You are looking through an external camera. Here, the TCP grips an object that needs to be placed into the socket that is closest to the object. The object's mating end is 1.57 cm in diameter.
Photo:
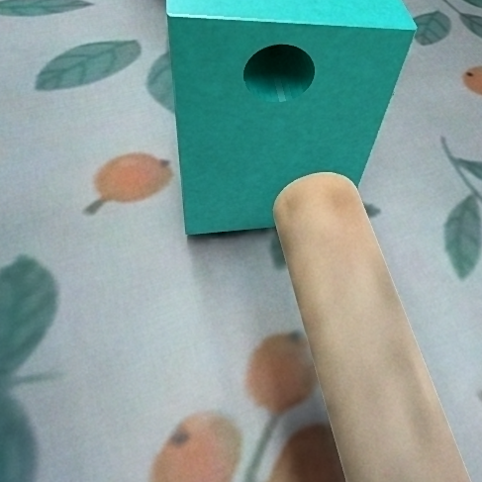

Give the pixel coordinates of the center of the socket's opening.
(279, 74)

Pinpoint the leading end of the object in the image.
(309, 185)

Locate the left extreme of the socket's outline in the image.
(244, 83)

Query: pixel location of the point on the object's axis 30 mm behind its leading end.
(363, 345)

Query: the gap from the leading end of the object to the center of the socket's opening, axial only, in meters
0.035 m

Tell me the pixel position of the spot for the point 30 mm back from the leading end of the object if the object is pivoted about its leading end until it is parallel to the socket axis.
(350, 343)

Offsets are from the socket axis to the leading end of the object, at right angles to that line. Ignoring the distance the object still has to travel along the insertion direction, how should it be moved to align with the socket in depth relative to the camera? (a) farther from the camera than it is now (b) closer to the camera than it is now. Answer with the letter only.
a

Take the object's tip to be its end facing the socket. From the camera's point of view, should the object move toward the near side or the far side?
Toward the far side.

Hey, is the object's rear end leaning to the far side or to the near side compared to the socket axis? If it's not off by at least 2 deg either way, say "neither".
far side

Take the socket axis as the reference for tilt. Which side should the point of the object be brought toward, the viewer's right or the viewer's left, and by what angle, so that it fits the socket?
The viewer's right, 3°

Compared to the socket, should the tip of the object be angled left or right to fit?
Right.

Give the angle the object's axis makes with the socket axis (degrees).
7 deg
